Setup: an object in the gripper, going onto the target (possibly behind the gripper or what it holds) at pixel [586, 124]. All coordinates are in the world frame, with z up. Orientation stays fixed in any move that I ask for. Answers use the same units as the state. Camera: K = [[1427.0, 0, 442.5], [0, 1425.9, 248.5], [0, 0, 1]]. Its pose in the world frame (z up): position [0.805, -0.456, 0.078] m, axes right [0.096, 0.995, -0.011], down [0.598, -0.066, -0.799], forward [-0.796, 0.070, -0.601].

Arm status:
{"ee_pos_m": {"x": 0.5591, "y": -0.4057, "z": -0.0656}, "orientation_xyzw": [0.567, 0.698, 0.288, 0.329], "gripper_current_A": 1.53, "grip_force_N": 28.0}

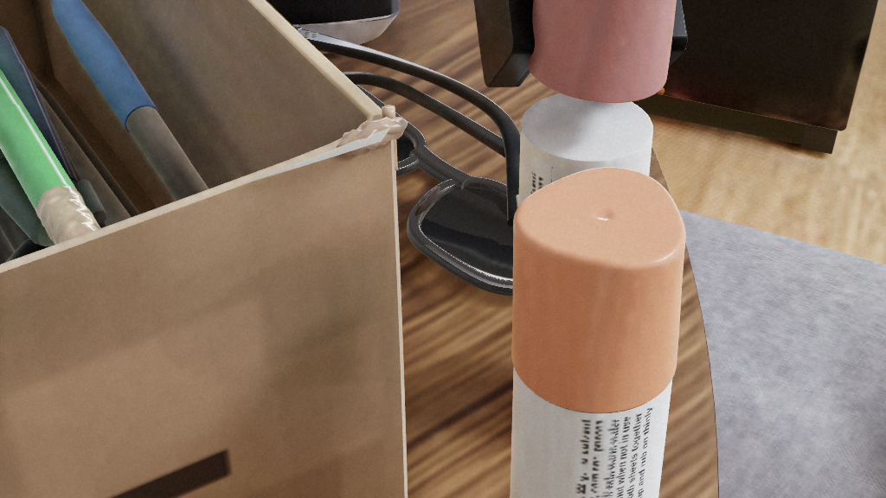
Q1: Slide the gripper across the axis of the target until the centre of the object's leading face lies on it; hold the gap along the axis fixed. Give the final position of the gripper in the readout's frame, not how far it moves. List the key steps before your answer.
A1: Now at {"x": 0.5591, "y": -0.4057, "z": -0.0656}
Move by {"x": -0.0025, "y": -0.0007, "z": 0.0000}
x: 0.5591 - 0.0025 = 0.5566
y: -0.4057 - 0.0007 = -0.4064
z: -0.0656 + 0.0000 = -0.0656
So: {"x": 0.5566, "y": -0.4064, "z": -0.0656}
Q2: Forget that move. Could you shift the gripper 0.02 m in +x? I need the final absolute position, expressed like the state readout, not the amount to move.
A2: {"x": 0.5791, "y": -0.4057, "z": -0.0656}
